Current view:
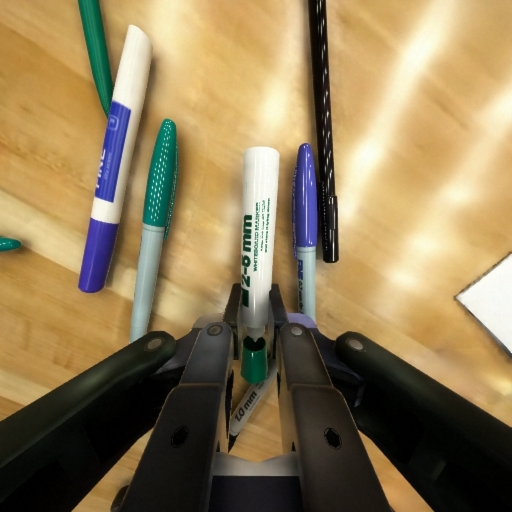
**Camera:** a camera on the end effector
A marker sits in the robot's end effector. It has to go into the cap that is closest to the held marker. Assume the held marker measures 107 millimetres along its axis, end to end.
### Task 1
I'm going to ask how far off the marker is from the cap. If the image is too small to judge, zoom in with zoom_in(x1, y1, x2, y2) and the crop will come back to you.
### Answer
zoom_in(200, 270, 300, 370)
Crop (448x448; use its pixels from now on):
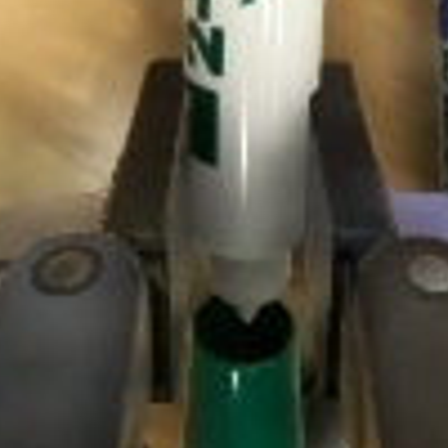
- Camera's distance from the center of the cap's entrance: 12.0 cm
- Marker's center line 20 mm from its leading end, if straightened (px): (250,193)
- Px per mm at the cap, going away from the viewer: 5.1
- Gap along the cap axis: 3 mm
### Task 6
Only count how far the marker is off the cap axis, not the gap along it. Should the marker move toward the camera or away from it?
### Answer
away
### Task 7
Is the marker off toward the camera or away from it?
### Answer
toward
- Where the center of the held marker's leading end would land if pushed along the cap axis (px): (246,335)
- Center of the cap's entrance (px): (243,325)
